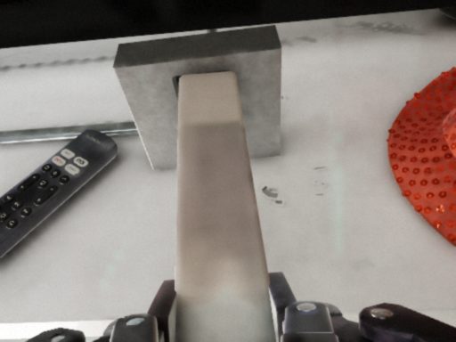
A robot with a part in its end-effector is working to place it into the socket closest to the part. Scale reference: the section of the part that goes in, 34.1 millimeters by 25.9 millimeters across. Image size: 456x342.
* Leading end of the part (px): (208, 89)
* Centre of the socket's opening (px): (204, 91)
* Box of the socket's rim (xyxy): [171, 69, 234, 111]
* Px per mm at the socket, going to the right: 1.6
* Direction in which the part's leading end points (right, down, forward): [-0.07, -0.74, 0.67]
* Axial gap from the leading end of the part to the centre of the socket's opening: 4 mm
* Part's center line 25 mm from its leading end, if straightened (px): (210, 116)
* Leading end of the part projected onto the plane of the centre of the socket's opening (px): (208, 85)
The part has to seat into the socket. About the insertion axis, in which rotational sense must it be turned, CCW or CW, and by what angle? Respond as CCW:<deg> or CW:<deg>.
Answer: CCW:3
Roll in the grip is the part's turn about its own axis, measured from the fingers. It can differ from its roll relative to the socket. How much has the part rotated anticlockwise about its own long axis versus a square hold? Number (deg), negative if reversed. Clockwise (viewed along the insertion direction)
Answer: 0
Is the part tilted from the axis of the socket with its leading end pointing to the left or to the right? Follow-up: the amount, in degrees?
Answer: 0 degrees
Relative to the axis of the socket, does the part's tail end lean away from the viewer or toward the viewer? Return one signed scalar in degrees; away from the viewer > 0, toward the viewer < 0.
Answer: -1
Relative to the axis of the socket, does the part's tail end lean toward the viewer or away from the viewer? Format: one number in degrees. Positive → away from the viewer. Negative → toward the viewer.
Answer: -1
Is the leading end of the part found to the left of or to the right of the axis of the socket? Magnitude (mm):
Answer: Right, 3 mm
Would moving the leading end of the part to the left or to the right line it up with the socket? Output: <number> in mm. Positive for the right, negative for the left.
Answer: -3
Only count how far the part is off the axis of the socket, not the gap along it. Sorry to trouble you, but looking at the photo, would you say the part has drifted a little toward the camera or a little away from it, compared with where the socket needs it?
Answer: toward
